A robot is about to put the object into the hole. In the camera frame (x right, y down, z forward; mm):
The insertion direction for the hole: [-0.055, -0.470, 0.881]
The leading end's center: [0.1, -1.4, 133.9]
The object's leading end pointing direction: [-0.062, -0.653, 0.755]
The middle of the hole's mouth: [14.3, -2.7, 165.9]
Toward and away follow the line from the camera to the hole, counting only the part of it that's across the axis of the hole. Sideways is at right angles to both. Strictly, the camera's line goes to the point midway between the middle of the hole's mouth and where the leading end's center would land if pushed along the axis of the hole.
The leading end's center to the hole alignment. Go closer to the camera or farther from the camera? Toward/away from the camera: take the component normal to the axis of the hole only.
farther
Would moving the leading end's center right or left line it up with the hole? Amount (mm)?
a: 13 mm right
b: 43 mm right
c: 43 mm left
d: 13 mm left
a
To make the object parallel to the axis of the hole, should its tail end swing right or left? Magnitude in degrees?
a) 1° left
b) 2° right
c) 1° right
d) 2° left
b
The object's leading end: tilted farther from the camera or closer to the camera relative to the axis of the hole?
closer
